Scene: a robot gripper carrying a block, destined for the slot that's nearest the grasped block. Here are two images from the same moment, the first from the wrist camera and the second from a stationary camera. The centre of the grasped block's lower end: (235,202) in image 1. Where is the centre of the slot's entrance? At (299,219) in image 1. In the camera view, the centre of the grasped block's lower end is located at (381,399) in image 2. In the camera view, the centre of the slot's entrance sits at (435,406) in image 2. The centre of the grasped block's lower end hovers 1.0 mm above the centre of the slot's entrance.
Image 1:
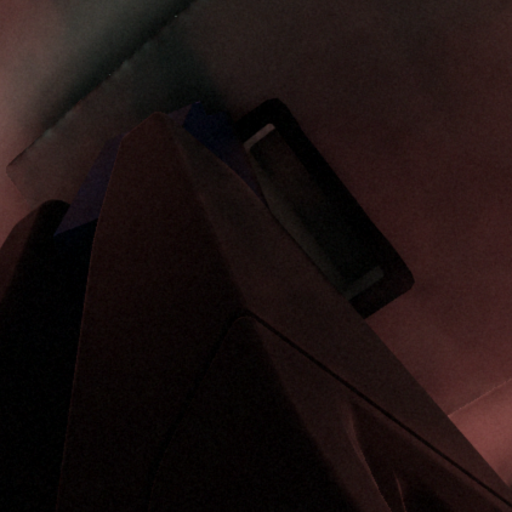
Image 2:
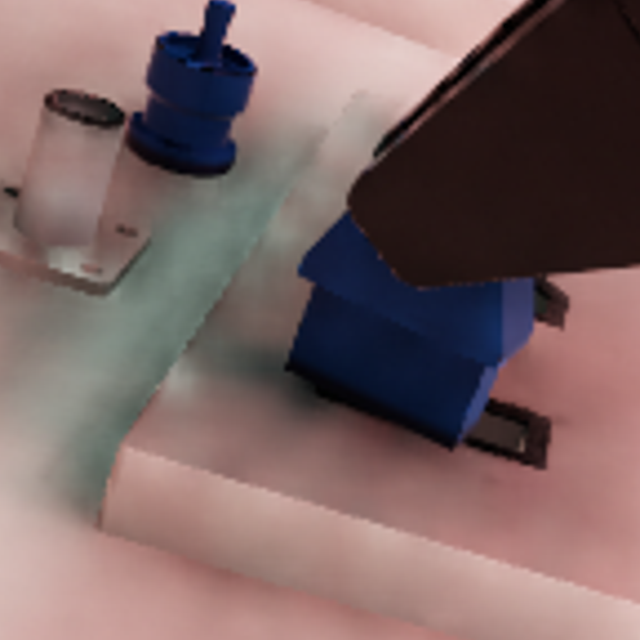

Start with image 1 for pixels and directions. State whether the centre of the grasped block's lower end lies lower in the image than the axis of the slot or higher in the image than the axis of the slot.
higher

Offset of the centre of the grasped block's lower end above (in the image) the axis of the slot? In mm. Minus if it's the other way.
1.5

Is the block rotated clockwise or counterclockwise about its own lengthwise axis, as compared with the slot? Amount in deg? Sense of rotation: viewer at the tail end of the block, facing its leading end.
15° clockwise

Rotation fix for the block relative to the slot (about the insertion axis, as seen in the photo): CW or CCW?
CCW

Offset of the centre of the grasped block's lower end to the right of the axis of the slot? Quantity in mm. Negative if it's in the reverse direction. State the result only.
-6.6

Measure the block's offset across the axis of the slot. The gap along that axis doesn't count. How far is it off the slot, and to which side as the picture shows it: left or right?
6.6 mm to the left
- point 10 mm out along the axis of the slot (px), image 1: (272,242)
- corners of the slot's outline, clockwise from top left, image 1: (215,163), (270,120), (387,276), (328,315)
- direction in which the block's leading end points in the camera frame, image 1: [0.27, -0.18, 0.94]
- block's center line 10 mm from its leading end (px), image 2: (414,312)
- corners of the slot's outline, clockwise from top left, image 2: (347,360), (530,420), (524,454), (333,392)
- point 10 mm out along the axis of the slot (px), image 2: (466,322)
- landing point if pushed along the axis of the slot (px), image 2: (378,408)
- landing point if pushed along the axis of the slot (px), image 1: (238,200)
